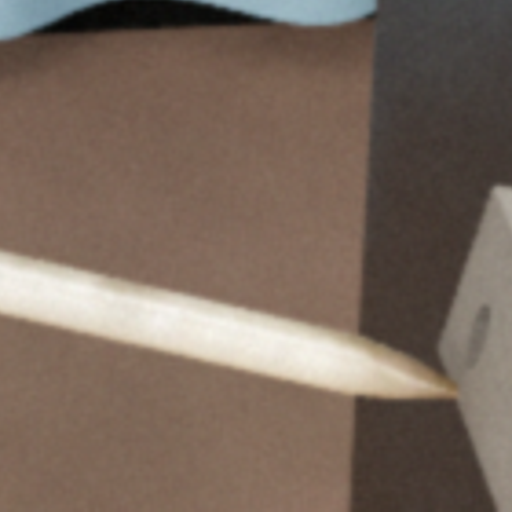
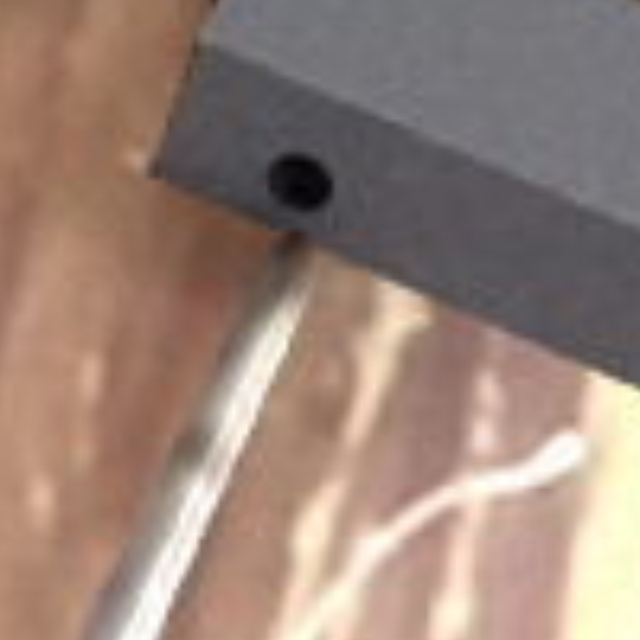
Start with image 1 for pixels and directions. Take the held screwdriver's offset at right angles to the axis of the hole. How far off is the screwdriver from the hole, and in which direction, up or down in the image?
4.6 mm down
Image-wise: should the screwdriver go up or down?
Up
